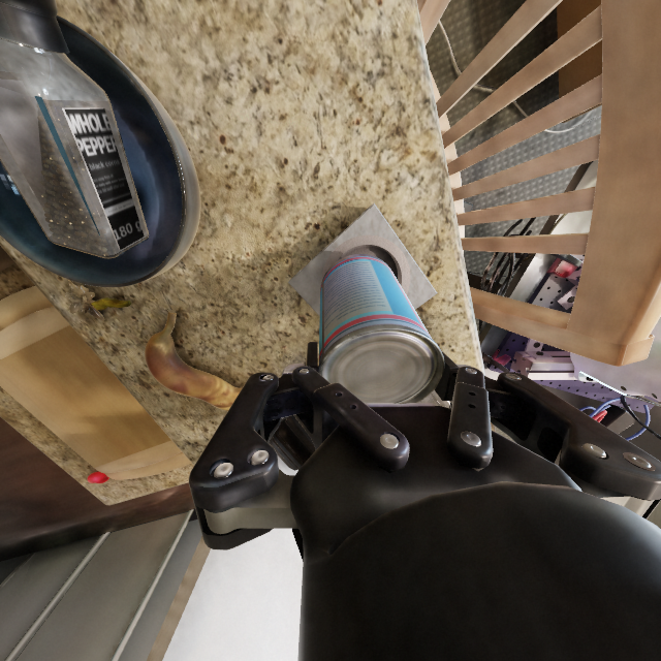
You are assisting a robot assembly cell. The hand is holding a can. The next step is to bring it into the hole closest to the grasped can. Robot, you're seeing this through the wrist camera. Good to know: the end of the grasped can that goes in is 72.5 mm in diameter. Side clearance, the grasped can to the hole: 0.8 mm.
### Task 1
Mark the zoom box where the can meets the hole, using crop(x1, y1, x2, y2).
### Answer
crop(240, 210, 450, 420)
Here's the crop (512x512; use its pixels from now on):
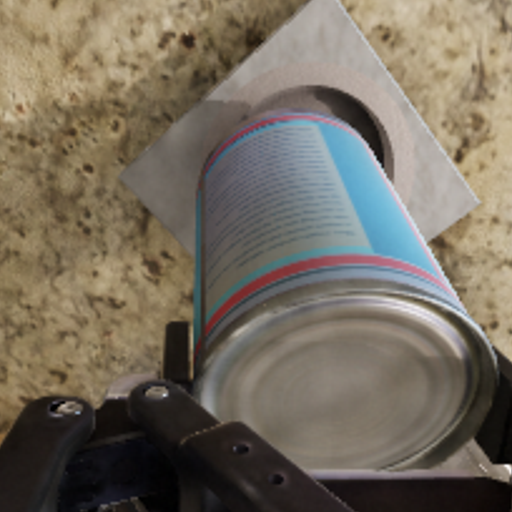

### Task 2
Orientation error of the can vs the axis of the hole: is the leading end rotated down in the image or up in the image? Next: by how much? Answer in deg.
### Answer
14.5° up

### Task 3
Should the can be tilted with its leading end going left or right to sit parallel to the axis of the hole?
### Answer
Right

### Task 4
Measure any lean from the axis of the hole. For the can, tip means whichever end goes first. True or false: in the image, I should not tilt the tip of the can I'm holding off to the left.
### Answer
True

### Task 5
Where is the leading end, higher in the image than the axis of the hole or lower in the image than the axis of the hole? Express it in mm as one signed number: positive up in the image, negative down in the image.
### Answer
-3.9

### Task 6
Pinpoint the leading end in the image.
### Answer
(286, 195)

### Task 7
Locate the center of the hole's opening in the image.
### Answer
(306, 177)

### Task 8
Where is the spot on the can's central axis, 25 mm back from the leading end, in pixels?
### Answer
(294, 227)

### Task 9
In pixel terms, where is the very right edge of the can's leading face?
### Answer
(375, 194)

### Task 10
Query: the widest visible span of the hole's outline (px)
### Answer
179

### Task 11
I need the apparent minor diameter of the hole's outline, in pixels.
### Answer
169

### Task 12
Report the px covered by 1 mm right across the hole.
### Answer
2.3

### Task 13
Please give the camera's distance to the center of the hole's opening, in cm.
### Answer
25.0 cm

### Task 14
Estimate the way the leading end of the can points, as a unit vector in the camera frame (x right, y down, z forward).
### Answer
[-0.03, -0.60, 0.80]

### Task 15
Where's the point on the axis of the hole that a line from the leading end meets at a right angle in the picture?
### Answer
(311, 185)

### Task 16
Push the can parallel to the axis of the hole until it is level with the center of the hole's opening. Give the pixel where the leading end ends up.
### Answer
(282, 186)
